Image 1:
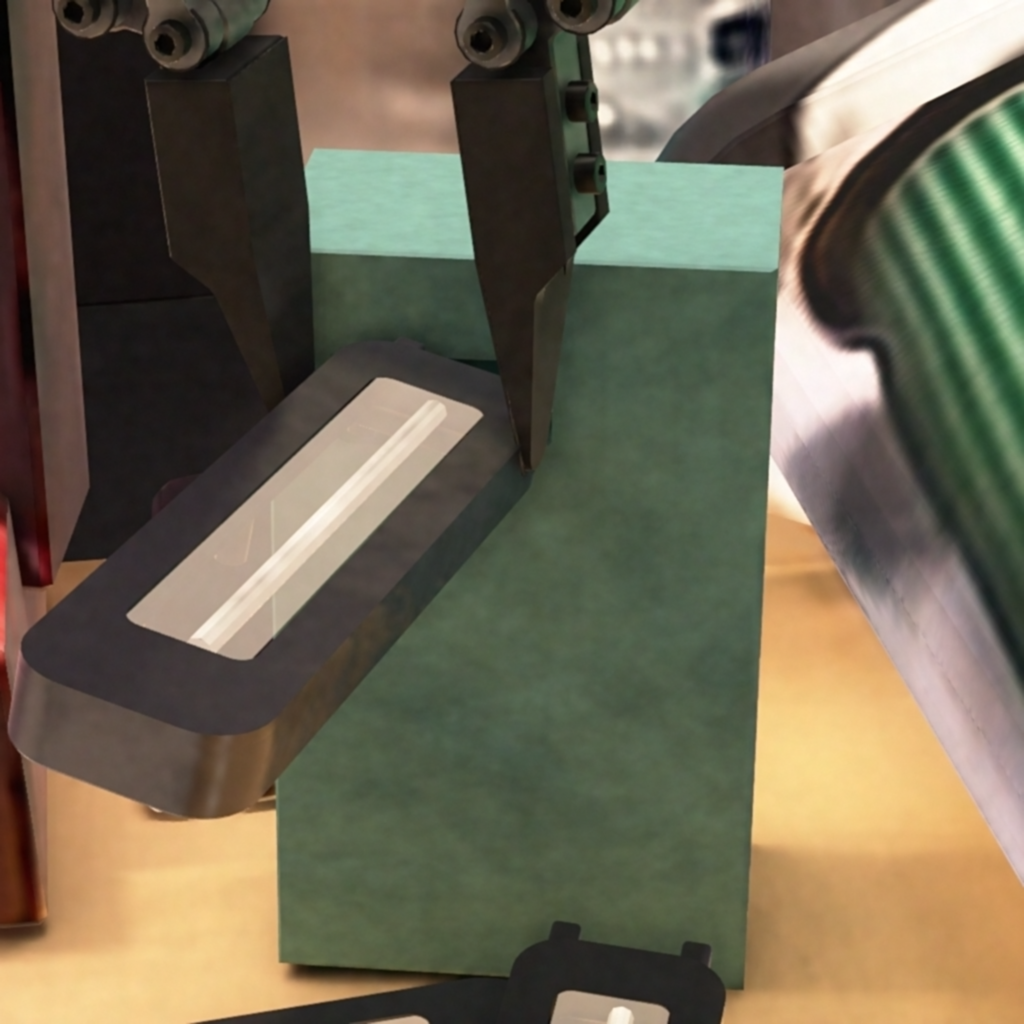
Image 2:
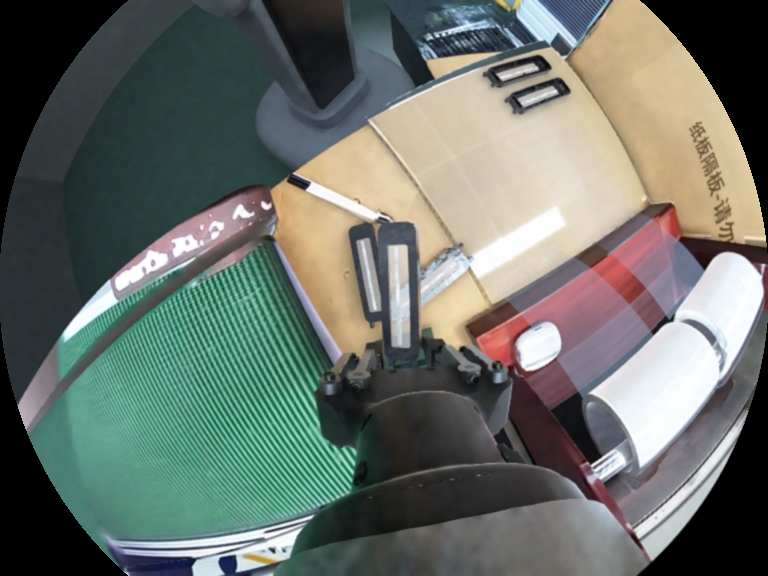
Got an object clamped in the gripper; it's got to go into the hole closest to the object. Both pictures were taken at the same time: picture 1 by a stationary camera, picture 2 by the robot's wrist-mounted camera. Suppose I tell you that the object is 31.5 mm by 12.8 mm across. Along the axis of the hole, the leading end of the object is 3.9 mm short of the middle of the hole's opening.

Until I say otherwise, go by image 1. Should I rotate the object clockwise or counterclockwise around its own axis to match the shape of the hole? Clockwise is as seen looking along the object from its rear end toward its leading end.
counterclockwise

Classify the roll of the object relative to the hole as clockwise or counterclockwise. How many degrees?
clockwise, 11°

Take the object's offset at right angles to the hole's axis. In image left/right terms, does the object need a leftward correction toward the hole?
Yes

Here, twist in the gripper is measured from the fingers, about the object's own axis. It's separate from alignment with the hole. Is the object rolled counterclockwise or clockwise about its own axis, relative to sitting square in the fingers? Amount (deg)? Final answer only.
clockwise, 18°

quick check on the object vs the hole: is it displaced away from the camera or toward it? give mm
toward the camera, 5.6 mm

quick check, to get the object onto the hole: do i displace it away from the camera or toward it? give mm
away from the camera, 5.6 mm

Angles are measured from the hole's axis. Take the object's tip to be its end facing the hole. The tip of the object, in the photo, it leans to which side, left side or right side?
right
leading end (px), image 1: [470, 385]
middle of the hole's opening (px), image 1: [440, 403]
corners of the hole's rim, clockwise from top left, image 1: [329, 352], [553, 363], [551, 452], [330, 442]
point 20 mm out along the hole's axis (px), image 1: [425, 454]
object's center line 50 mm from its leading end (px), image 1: [344, 513]
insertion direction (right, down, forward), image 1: [0.09, -0.40, 0.91]
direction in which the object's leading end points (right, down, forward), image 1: [0.32, -0.37, 0.87]
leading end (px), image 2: [403, 365]
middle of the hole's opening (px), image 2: [409, 365]
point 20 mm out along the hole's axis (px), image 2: [403, 345]
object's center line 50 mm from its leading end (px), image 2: [401, 310]
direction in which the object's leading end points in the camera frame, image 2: [0.05, 0.99, 0.15]
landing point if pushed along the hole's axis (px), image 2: [404, 368]
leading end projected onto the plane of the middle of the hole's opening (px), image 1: [473, 375]

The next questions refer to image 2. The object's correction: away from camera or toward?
Away from the camera.

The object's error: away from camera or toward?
Toward the camera.
